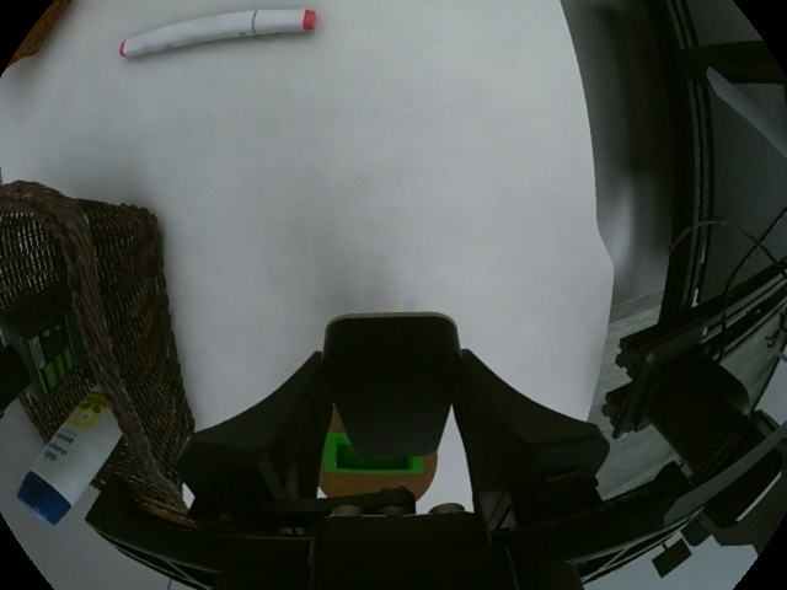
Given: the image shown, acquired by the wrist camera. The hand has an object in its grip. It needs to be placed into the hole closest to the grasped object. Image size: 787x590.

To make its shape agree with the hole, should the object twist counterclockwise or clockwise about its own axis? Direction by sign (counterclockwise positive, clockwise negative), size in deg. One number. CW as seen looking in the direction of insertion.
1
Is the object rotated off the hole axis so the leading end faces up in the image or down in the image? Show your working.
Leading end at (395, 444)
50 mm back along its center line: (394, 410)
If it were straight, that would be at (407, 418)
The difference has a component of 8.3 px up in the image
At about 1.88 px/mm, that's 8.3 / 1.88 = 4.4 mm
Its tail end leans asin(4.4 / 50) = 5° that way, so its leading end points down in the image
So: down
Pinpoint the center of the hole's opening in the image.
(374, 453)
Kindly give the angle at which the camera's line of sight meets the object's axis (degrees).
20°
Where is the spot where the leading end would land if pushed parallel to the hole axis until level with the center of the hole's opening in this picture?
(390, 454)
